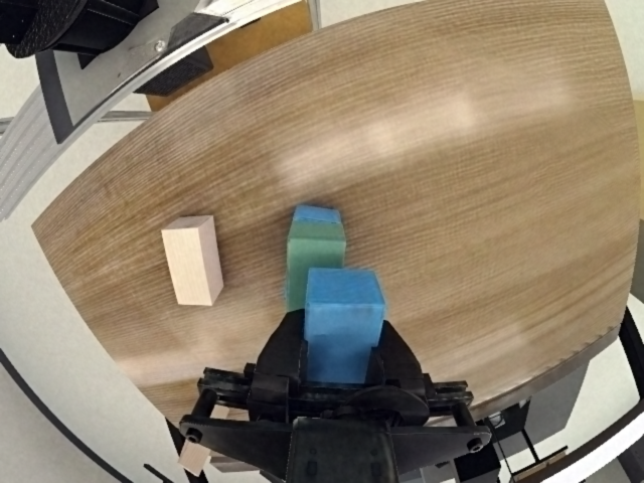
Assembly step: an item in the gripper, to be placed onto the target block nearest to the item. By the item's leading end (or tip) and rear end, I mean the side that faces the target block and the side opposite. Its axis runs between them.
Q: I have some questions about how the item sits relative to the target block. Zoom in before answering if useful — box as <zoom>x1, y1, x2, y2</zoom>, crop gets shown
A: <zoom>270, 190, 460, 380</zoom>
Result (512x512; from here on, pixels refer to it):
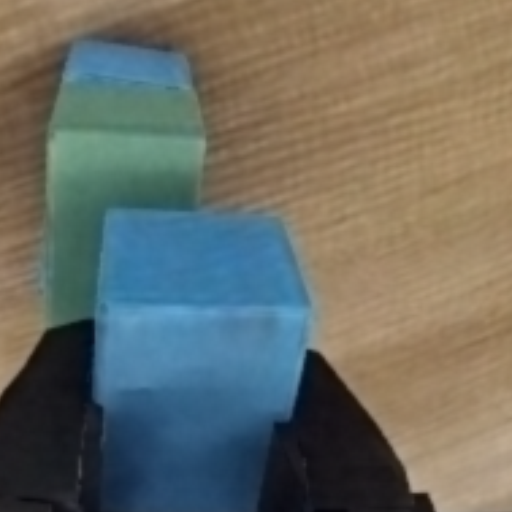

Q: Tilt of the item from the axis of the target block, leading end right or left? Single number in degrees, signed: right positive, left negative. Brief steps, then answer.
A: Leading end at (179, 359)
20 mm back along its center line: (180, 432)
If it were straight, that would be at (181, 433)
The difference has a component of 0.5 px left
At about 6.19 px/mm, that's 0.5 / 6.19 = 0.1 mm
Its rear end leans asin(0.1 / 20) = 0° that way
So: 0

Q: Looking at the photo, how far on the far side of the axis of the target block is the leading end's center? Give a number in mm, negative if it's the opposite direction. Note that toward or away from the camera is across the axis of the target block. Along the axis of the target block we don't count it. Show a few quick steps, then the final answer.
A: Leading end at (179, 359), target block at (117, 274)
Gap along the axis ≈ 21.5 mm
Pushed straight on, it lands at (177, 296)
Its miss has a component of 20.2 px away from the camera
Scale that way ≈ 4.14 px/mm
Offset = 20.2 / 4.14 = 4.9 mm
So: 4.9

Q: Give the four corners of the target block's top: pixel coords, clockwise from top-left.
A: (46, 126), (208, 138), (177, 396), (42, 386)

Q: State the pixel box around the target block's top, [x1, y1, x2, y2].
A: [42, 126, 208, 396]

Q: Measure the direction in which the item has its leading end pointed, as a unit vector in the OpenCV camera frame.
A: [0.03, -0.36, 0.93]

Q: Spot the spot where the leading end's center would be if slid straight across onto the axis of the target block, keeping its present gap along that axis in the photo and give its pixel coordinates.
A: (111, 336)

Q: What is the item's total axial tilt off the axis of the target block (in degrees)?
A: 0 degrees
